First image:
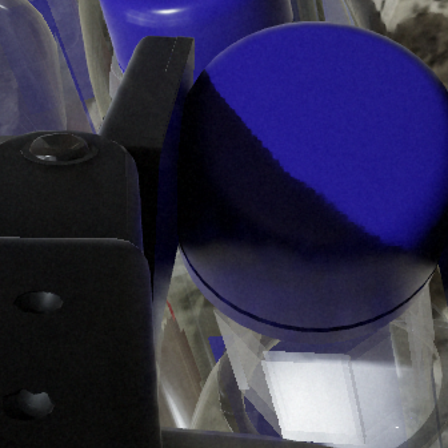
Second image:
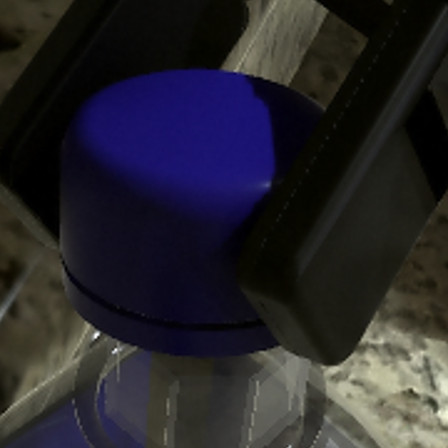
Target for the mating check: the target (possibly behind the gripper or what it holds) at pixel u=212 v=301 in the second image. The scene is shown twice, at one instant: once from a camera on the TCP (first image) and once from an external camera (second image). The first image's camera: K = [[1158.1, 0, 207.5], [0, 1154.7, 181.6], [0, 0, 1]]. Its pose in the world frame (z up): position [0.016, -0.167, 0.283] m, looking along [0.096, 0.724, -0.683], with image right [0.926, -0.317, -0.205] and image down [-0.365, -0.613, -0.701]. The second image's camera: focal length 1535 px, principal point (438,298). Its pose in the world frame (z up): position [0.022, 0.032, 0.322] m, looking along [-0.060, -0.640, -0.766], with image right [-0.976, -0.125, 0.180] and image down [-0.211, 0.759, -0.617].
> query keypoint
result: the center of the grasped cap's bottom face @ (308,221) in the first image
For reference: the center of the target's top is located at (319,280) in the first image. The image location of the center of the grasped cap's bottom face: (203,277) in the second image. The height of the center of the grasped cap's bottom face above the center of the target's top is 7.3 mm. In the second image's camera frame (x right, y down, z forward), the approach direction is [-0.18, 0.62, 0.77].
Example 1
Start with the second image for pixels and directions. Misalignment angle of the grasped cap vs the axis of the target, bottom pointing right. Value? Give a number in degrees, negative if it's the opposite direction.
3
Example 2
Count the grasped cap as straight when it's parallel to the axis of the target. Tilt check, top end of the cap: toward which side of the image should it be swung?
Right
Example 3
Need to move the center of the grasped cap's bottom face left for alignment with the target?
No
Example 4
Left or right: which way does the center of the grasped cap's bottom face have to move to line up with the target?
Right
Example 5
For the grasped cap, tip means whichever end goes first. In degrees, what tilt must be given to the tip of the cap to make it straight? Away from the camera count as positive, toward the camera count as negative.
+18°
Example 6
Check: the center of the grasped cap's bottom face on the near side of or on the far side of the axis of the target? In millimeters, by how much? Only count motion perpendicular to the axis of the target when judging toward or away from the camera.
Near side, 2.5 mm
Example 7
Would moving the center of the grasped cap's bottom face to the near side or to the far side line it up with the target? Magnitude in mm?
Far side, 2.5 mm
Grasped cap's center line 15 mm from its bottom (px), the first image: (318,150)
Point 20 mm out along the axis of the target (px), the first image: (292,159)
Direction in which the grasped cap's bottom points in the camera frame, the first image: [0.01, 0.52, 0.85]
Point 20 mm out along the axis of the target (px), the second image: (224,187)
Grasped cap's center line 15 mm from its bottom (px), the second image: (206,160)
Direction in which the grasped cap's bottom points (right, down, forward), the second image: [-0.11, 0.83, 0.54]
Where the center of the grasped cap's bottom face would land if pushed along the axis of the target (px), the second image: (199,317)
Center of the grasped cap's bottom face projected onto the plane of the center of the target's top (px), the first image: (317,262)
